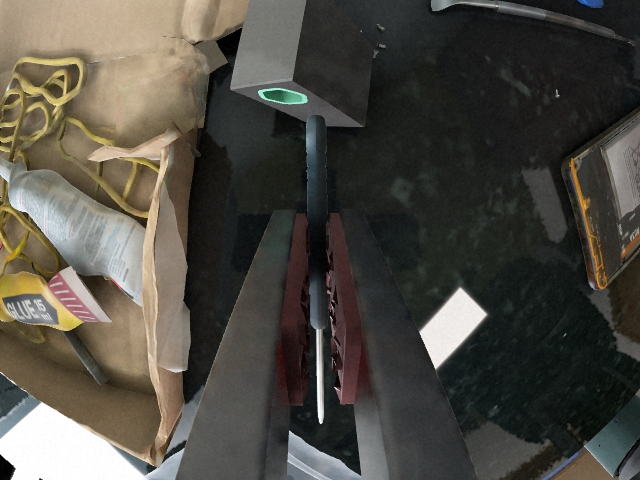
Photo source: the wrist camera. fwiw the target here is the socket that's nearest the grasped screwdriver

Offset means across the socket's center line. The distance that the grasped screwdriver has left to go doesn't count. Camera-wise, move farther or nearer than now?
Farther
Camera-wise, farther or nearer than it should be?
Nearer
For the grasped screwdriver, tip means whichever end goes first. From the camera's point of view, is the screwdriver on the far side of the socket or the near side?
The near side
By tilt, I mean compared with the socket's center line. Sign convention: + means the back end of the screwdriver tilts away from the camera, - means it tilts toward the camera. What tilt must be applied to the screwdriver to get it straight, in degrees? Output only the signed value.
+3
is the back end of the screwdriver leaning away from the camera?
no
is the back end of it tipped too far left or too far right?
right
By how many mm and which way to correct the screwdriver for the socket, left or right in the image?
8.7 mm left
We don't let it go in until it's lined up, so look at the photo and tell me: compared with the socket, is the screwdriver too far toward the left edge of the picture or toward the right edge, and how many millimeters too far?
Toward the right edge, 8.7 mm
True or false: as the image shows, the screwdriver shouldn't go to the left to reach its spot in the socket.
False
